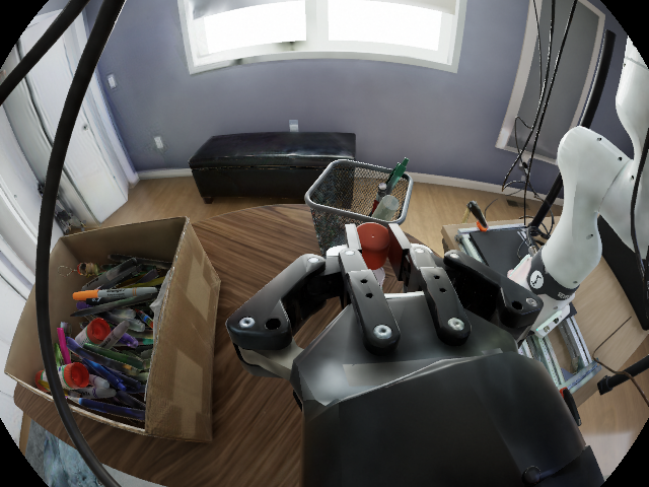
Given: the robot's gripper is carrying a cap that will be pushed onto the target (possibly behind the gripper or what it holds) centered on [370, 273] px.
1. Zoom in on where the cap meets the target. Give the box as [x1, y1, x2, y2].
[300, 210, 410, 320]
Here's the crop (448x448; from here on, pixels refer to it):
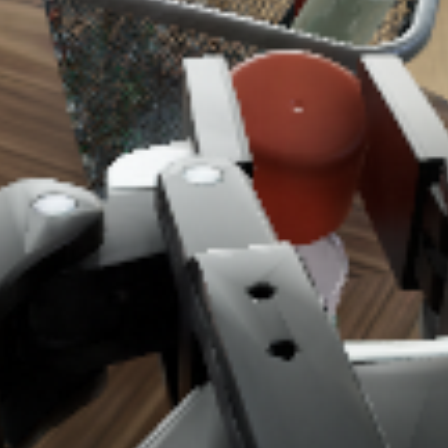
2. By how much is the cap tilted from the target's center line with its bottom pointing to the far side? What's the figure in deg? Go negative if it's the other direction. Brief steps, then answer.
Bottom at [280, 185]
20 mm back along its center line: [295, 110]
If it were straight, that would be at [296, 105]
The difference has a component of 5.0 px to the near side
At about 4.36 px/mm, that's 5.0 / 4.36 = 1.1 mm
Its rear end leans asin(1.1 / 20) = 3° that way, so its bottom points to the far side
So: 3
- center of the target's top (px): [287, 258]
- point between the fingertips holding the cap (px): [288, 111]
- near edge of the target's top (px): [276, 308]
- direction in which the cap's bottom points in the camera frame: [0.01, 0.64, 0.77]
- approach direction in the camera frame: [0.00, 0.68, 0.73]
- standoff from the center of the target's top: 20.1 mm
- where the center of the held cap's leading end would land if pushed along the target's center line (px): [266, 254]
